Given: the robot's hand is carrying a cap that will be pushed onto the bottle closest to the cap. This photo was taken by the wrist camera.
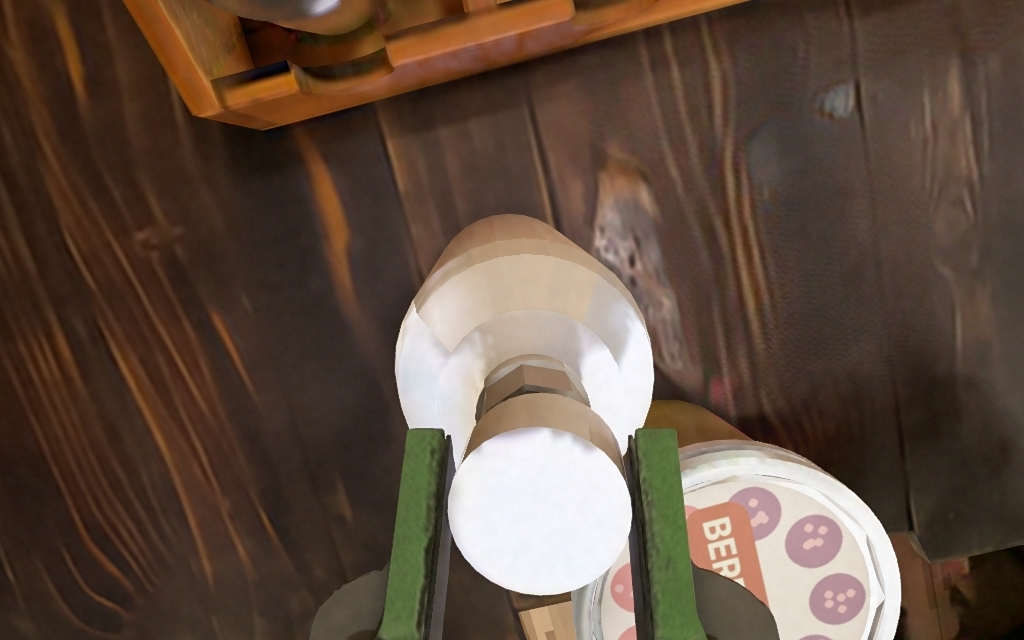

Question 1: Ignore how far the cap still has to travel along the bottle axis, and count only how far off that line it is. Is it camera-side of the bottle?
No.

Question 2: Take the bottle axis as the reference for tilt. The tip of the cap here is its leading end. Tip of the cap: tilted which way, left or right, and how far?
6.4° to the right

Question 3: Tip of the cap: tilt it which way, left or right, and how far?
6.4° to the left

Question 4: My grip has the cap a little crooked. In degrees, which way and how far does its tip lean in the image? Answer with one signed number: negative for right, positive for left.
-6.4°
